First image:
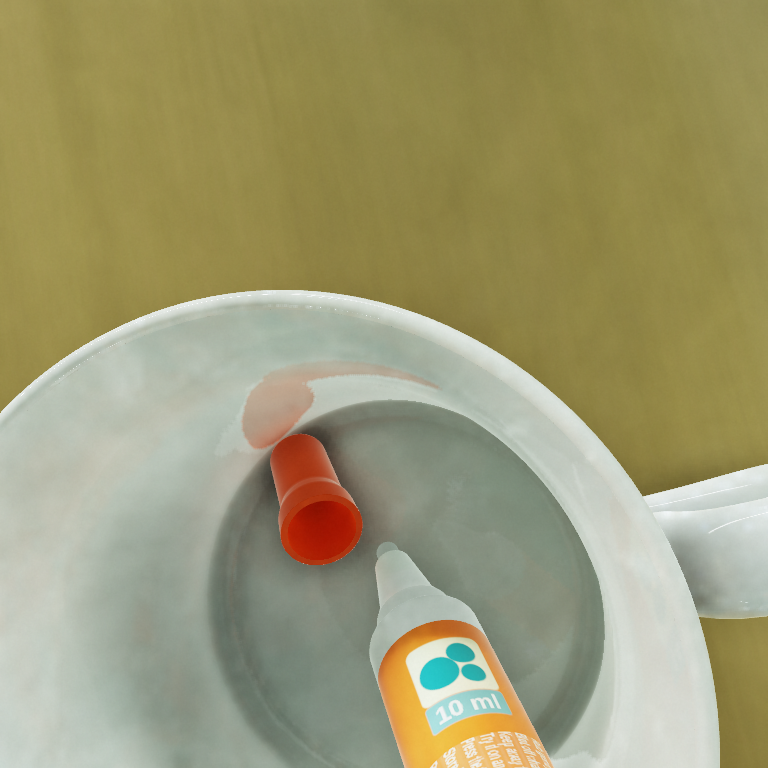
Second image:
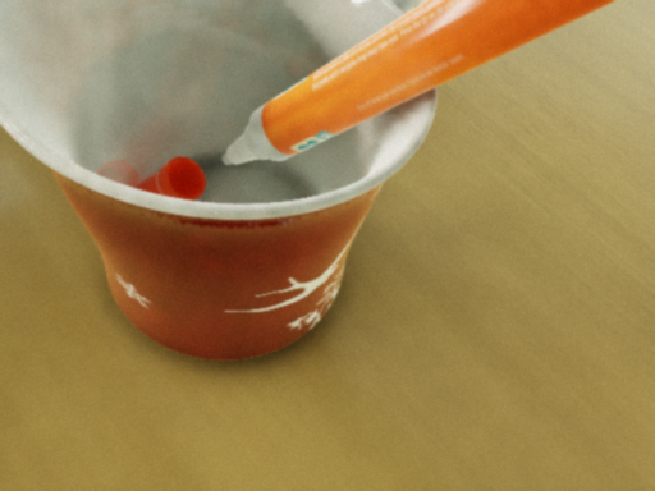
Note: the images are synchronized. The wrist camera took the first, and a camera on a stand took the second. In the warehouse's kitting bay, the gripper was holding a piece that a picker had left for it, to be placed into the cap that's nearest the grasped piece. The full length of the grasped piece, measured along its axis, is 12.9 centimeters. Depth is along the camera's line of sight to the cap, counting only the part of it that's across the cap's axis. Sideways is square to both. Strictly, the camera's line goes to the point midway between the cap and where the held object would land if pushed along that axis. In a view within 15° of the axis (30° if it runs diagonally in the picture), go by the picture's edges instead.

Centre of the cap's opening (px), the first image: x=322, y=530
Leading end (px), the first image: x=385, y=548
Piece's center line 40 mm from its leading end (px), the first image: x=457, y=720
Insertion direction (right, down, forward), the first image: [-0.26, -0.40, 0.88]
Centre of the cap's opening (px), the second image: x=186, y=178
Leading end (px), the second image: x=225, y=160
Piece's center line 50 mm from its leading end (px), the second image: x=333, y=99
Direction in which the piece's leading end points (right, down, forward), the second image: [-0.73, 0.17, 0.66]
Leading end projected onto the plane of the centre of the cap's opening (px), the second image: x=206, y=169
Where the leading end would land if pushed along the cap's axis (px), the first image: x=369, y=512
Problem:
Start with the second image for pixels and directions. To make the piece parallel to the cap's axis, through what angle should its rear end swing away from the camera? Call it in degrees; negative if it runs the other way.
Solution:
1.1
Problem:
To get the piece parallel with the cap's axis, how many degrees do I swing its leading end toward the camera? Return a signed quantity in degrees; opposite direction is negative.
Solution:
1.1
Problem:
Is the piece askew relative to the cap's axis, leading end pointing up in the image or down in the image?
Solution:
Down
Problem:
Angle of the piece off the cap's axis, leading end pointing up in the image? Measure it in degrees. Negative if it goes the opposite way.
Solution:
-2.7
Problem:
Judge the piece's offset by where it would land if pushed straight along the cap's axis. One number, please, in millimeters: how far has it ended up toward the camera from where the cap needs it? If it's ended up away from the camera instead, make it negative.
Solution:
-9.3 mm
